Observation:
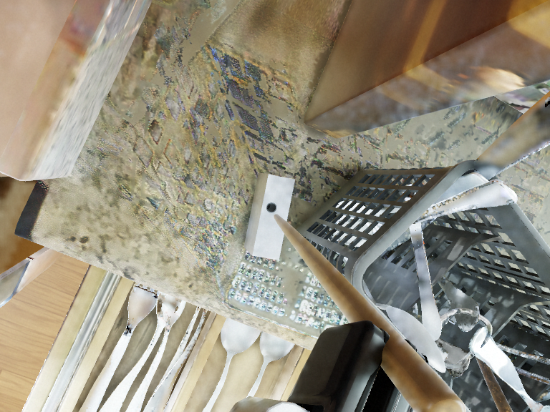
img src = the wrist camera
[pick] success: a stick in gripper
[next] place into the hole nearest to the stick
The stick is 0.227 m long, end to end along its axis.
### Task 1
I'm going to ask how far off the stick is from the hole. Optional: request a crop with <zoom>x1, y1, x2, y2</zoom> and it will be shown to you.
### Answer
<zoom>230, 170, 330, 270</zoom>
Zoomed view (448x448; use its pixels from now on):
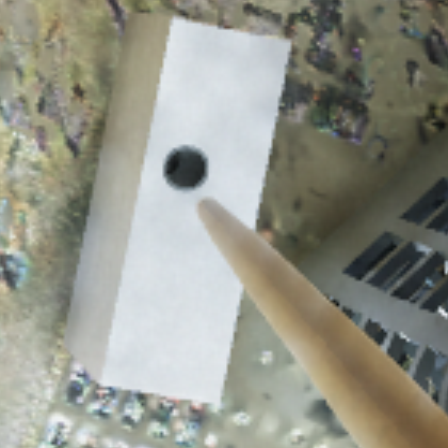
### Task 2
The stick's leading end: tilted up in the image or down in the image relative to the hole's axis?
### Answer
Up
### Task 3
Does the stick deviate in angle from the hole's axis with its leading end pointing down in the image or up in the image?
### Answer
Up
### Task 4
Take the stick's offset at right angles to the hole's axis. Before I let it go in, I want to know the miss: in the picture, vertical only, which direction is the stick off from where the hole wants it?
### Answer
Down
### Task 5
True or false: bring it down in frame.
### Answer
False
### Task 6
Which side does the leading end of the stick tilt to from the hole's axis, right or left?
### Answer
Right
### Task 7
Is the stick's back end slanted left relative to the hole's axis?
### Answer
Yes
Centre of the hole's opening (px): (186, 168)
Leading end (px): (206, 207)
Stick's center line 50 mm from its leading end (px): (263, 275)
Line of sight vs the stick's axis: 12 degrees
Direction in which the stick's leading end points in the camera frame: [-0.13, -0.14, 0.98]
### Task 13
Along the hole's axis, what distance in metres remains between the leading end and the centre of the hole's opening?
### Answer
Unclear from nearly end-on: probably 0.0150 to 0.0500 m. A look from the side would help.
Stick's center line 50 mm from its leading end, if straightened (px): (295, 249)
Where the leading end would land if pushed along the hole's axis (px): (168, 189)
